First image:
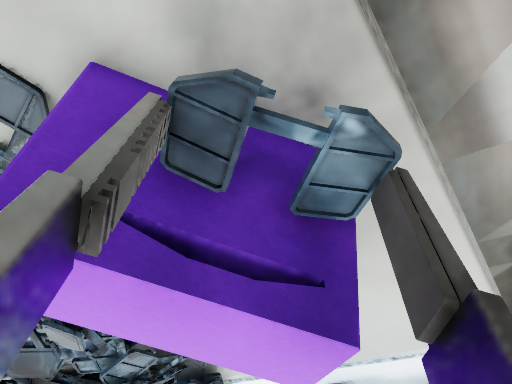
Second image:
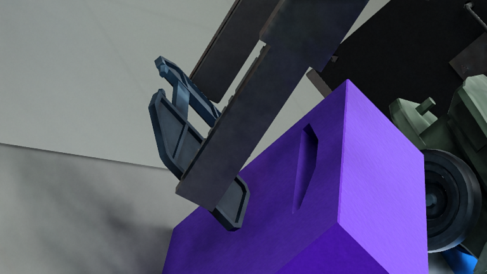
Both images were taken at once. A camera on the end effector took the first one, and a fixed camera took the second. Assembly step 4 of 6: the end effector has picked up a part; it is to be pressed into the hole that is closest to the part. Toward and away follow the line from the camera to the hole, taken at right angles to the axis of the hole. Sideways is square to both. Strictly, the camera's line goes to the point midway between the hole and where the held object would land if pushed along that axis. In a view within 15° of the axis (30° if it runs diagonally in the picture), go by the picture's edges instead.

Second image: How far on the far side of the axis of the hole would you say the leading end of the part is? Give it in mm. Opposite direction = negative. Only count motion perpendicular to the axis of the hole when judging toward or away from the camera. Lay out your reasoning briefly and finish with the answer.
The second image: leading end at [243, 179], hole at [307, 161]
The first image: leading end at [257, 196], hole at [224, 257]
Let g be the gap along the axis, d the offset away from the second image's camera, and s the offset downward in the second image
s ≈ 18.0 mm
In the second image it looks 10.2 mm out along the axis: 0.96 g + 0.26 d = 10.2
In the first image it looks -0.2 mm across the axis (right is positive): 0.84 d - 0.55 s = -0.2
Solving: g = 7.5 mm, d = 11.5 mm
Answer: +11.5

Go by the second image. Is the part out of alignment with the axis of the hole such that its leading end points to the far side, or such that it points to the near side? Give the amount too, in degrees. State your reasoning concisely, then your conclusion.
Leading end at [243, 179]
30 mm back along its center line: [181, 113]
If it were straight, that would be at [175, 114]
The difference has a component of 2.2 px to the near side
At about 0.64 px/mm, that's 2.2 / 0.64 = 3.4 mm
Its tail end leans asin(3.4 / 30) = 7° that way, so its leading end points to the far side
Answer: Far side, 7 degrees

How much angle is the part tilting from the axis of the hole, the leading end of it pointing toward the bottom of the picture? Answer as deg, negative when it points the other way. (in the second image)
+3

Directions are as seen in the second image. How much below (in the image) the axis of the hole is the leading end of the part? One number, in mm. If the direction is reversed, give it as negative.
+18.0
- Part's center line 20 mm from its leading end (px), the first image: [275, 154]
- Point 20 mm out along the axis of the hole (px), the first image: [246, 216]
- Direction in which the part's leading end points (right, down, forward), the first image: [-0.25, 0.60, 0.76]
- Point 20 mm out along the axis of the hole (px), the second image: [262, 117]
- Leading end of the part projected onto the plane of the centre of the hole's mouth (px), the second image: [259, 195]
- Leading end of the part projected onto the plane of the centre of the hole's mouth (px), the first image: [249, 210]
